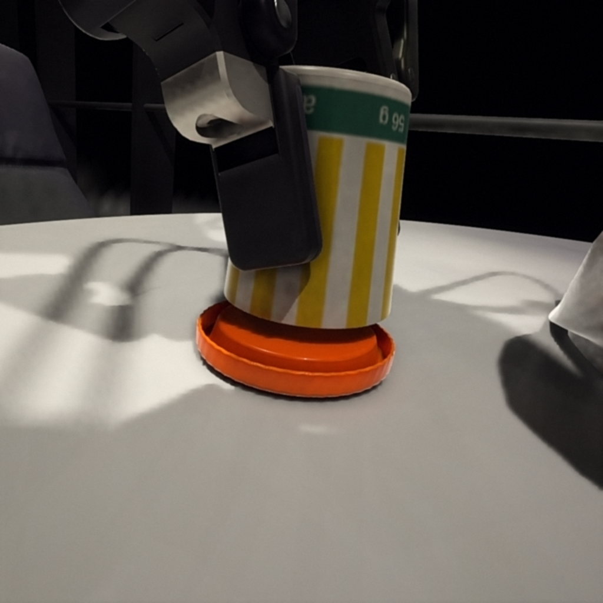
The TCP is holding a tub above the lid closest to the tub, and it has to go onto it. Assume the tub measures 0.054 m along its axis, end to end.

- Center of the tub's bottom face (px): (307, 296)
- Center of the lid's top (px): (298, 322)
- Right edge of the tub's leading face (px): (389, 306)
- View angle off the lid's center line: 69 degrees
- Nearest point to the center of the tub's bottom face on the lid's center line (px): (300, 305)
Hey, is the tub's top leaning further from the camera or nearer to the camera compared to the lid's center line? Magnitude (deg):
0 degrees
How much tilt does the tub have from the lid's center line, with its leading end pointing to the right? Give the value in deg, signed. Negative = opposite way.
1
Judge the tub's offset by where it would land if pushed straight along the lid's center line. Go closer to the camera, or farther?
Closer.
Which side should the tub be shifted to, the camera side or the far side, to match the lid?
The camera side, 9 mm.
